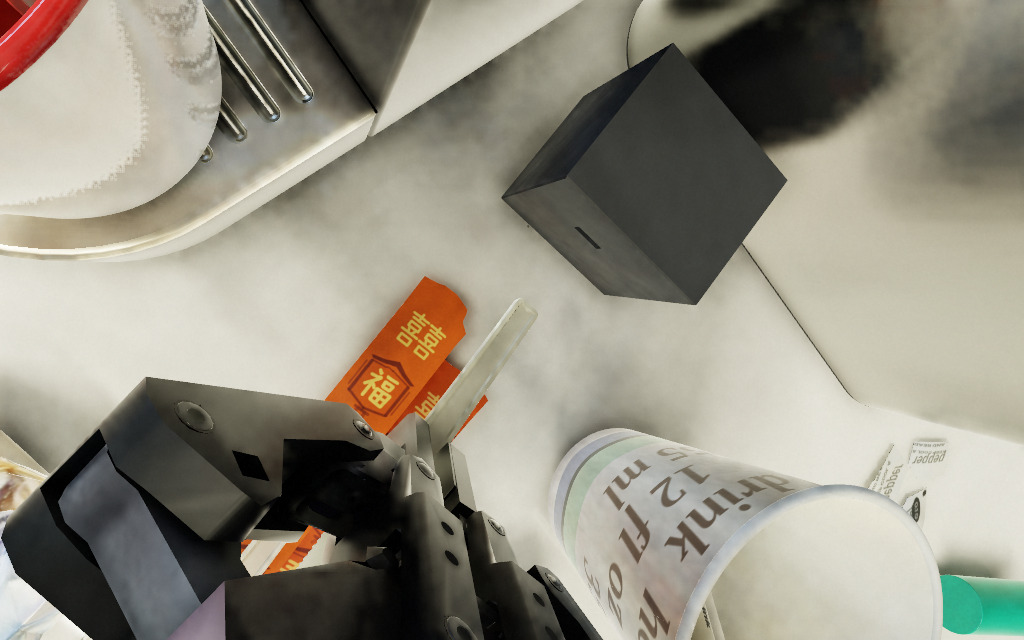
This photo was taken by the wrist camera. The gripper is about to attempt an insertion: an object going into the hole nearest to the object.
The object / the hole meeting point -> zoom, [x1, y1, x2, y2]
[380, 180, 660, 460]
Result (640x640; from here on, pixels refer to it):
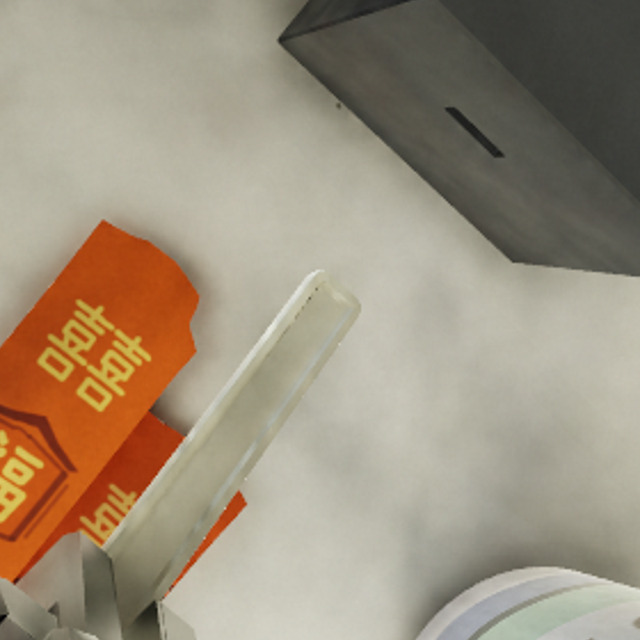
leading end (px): (339, 287)
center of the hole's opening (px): (474, 132)
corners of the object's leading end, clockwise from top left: (312, 267), (321, 265), (366, 306), (357, 308)
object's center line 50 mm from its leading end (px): (139, 562)
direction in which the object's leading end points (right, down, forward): [0.56, -0.77, 0.32]
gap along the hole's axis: 32 mm
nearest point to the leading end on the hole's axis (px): (348, 294)
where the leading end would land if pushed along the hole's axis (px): (466, 124)
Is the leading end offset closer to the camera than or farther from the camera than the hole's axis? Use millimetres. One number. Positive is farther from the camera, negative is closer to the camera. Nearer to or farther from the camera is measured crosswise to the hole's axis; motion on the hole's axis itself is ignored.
0
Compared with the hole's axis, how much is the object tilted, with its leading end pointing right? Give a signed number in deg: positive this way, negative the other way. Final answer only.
-2
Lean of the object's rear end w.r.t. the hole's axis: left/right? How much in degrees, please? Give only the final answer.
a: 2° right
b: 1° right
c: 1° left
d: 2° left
a
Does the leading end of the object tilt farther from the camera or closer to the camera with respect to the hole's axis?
farther
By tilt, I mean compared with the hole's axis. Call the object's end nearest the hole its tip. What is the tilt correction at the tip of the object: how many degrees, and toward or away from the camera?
11° toward the camera
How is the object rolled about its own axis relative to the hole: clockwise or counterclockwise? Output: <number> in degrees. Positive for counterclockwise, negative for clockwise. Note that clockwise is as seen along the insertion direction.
2
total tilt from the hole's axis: 11°
